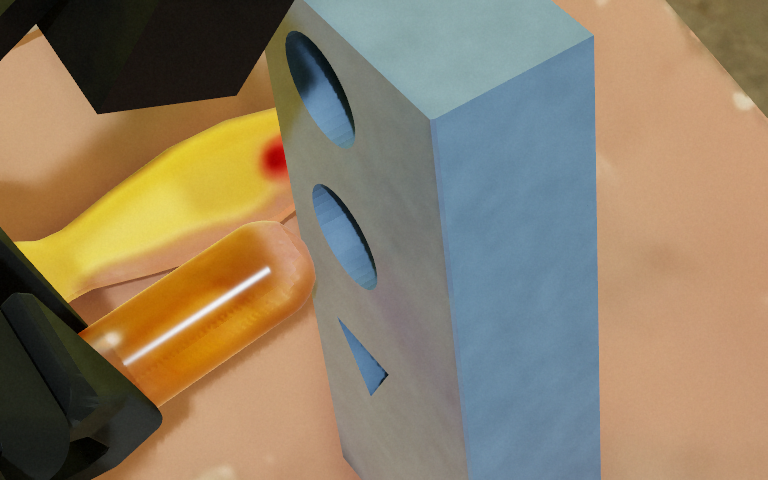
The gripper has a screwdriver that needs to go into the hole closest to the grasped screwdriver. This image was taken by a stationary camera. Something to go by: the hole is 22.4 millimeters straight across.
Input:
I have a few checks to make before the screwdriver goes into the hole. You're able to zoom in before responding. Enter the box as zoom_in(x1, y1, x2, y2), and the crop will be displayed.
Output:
zoom_in(10, 40, 430, 460)
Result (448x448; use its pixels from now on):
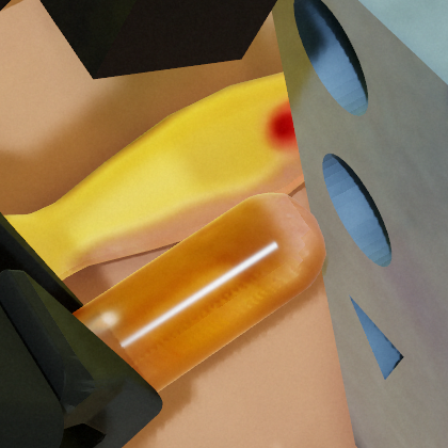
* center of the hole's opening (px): [356, 210]
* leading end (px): [315, 217]
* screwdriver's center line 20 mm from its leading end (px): [219, 282]
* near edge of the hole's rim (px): [374, 201]
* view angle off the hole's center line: 73°
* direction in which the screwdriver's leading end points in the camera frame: [0.83, -0.56, 0.07]
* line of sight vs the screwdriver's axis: 88°
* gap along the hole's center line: 7.7 mm
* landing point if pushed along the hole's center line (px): [352, 197]
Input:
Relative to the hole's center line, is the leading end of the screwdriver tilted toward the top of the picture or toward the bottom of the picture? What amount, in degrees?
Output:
up, 6°
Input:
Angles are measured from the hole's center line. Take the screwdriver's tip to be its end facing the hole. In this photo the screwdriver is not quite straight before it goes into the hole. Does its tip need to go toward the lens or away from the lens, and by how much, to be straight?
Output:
Away from the lens, 15°
